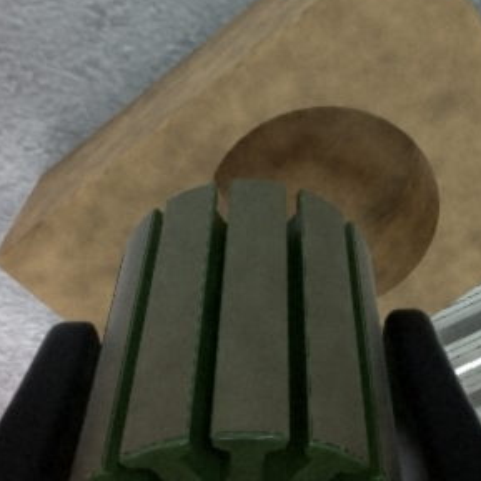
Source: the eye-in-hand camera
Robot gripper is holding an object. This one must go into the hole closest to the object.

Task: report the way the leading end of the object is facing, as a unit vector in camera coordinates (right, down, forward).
[-0.07, -0.58, 0.81]
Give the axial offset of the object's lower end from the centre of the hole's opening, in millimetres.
21
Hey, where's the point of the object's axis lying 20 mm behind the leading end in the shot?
[244, 377]
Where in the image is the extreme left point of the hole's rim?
[205, 226]
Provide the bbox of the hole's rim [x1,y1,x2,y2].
[205, 106, 438, 312]
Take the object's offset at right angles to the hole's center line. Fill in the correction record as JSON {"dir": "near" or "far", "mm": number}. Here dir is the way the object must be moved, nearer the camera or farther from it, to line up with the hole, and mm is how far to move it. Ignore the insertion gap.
{"dir": "far", "mm": 2}
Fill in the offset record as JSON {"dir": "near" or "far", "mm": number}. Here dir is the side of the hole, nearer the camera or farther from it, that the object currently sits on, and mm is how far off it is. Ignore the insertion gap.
{"dir": "near", "mm": 2}
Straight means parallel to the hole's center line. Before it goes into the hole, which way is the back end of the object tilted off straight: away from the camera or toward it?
The back end is tilted 11° away from the camera.
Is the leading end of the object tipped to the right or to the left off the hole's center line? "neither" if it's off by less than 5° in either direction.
neither
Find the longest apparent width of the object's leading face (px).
248
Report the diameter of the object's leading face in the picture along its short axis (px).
177
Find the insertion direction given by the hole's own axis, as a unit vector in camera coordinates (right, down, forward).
[-0.10, -0.41, 0.91]
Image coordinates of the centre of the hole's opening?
[324, 215]
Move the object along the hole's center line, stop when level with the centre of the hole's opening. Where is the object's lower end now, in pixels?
[249, 212]
